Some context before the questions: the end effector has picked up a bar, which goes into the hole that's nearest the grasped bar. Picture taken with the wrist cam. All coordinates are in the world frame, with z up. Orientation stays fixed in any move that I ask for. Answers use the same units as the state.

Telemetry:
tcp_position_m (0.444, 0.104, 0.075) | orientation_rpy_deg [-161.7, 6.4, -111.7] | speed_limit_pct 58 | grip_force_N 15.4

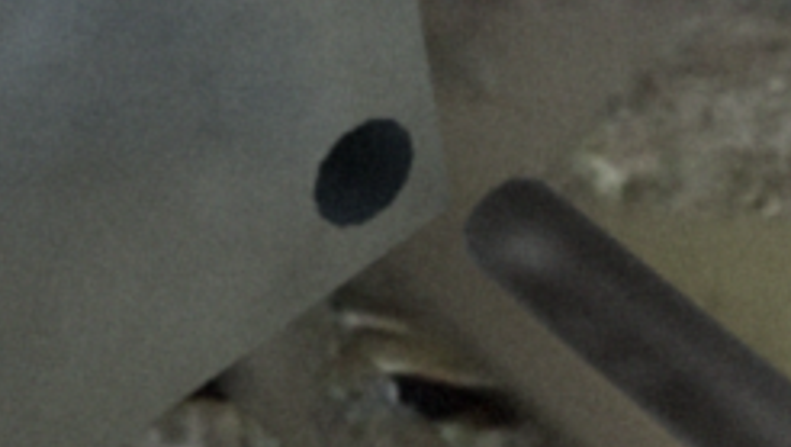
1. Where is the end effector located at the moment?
(0.444, 0.104, 0.075)
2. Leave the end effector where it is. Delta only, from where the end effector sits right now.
(0.000, 0.000, 0.000)
